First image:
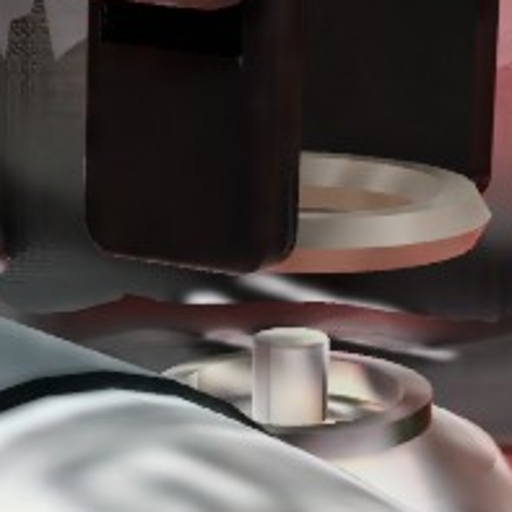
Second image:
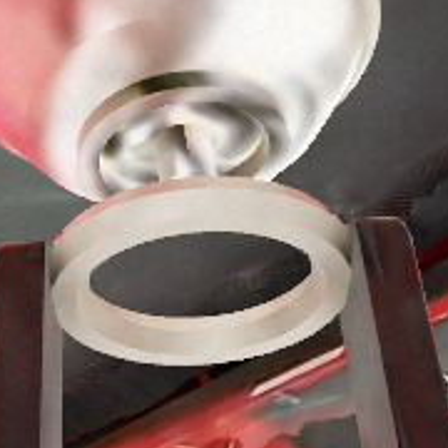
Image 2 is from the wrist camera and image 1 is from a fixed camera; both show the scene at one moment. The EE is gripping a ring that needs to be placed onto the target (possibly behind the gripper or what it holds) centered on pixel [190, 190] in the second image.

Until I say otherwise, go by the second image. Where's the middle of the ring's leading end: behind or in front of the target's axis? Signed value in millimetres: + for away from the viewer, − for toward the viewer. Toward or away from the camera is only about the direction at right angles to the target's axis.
0
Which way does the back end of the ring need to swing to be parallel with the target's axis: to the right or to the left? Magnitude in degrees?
right, 4 deg
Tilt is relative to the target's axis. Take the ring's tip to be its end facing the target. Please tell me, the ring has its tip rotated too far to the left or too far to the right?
Too far to the right.
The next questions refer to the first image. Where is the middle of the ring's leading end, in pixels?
x=292, y=236
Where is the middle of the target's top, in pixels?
x=290, y=338
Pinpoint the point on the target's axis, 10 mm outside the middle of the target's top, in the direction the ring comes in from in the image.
x=291, y=246
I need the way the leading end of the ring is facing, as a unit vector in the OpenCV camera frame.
[-0.02, 0.97, 0.26]
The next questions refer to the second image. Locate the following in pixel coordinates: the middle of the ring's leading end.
x=199, y=260
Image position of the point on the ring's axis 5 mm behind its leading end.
x=201, y=294
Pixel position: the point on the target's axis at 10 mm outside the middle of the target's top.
x=201, y=252
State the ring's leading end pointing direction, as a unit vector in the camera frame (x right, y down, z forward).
[-0.06, -0.76, 0.65]
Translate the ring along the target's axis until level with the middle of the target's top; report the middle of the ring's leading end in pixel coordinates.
x=187, y=190
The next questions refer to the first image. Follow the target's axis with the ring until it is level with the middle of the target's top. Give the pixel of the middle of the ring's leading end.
x=292, y=337
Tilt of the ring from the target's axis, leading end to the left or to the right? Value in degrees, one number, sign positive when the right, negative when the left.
-1
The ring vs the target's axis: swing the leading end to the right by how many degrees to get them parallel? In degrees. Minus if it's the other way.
+1
